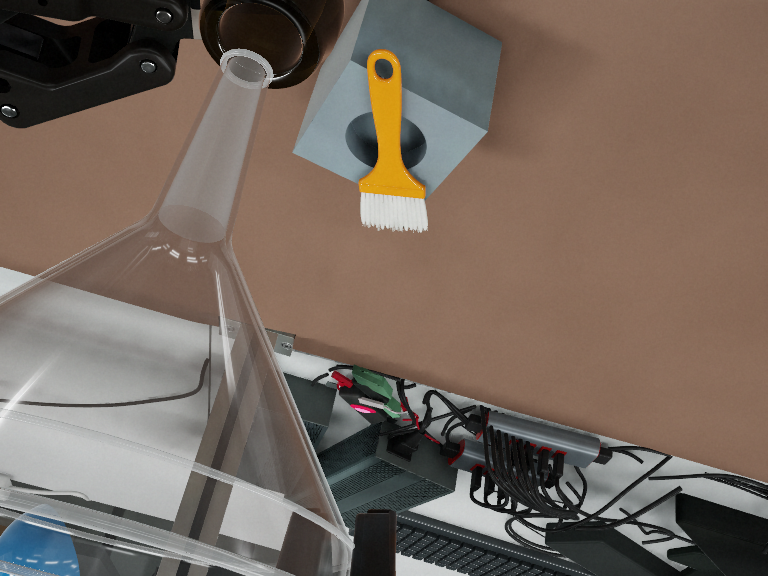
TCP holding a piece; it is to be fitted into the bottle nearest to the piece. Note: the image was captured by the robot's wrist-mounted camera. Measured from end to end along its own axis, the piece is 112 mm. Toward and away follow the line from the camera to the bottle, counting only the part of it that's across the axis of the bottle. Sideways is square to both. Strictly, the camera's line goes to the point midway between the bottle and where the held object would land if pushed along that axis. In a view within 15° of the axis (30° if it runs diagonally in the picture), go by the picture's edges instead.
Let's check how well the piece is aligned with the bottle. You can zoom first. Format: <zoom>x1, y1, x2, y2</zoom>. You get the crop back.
<zoom>190, 0, 440, 250</zoom>
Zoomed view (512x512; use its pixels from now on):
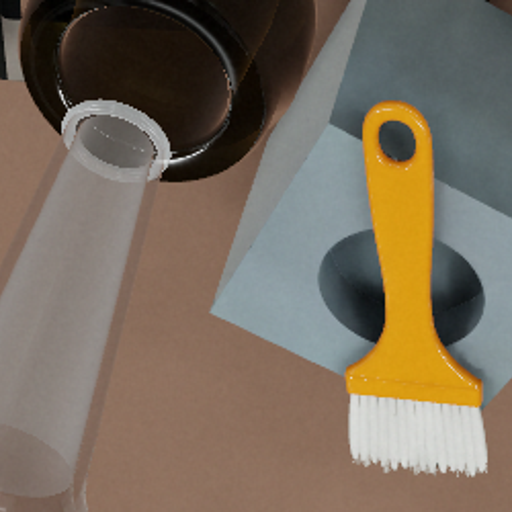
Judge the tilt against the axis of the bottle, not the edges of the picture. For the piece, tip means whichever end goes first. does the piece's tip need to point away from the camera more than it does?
yes
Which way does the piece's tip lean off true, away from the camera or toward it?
Toward
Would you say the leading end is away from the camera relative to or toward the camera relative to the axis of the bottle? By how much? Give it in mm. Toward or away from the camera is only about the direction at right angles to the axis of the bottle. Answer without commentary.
3 mm away
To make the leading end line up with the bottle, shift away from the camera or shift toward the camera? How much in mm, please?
3 mm toward
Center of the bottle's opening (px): x=141, y=86
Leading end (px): x=118, y=136
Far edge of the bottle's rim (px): x=117, y=146
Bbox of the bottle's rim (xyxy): [53, 9, 229, 156]
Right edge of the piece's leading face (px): x=171, y=159
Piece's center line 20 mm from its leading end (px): x=67, y=279
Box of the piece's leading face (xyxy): [63, 95, 172, 175]
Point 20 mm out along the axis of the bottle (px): x=91, y=209
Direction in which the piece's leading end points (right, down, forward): [0.20, -0.87, 0.46]
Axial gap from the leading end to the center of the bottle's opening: 6 mm
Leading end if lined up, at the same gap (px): x=128, y=118
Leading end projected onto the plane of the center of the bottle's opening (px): x=131, y=104
